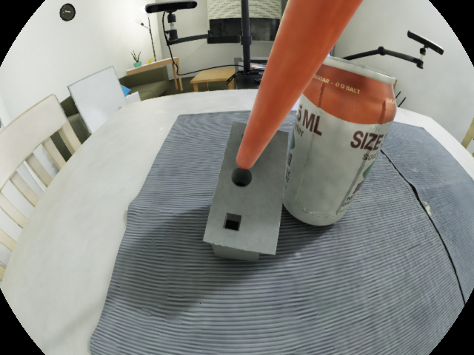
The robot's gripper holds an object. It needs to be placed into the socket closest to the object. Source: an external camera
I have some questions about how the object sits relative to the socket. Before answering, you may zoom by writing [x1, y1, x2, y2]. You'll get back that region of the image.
[200, 100, 300, 200]
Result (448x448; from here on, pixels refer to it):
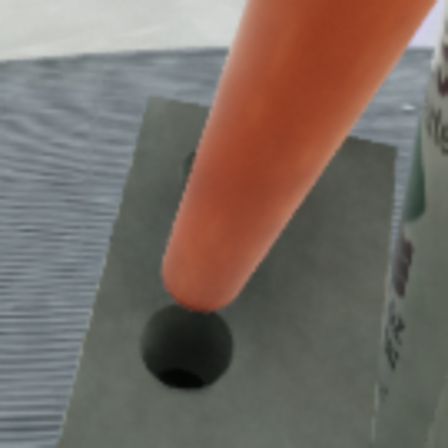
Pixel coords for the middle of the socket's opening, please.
[187, 345]
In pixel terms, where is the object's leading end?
[201, 273]
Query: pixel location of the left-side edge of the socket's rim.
[140, 336]
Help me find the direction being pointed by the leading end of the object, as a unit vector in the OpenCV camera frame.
[-0.10, 0.21, 0.97]
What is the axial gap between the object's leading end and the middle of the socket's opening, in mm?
7.9 mm
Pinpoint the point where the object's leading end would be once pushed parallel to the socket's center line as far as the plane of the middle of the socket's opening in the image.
[195, 307]
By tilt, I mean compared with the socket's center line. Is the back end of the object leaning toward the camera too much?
Yes
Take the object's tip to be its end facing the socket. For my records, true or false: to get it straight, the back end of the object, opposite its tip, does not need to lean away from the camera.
False
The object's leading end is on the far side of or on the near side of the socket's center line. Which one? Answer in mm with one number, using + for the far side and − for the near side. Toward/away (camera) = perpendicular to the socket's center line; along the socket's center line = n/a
4.4
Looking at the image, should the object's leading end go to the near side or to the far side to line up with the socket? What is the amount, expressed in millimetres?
Near side, 4.4 mm
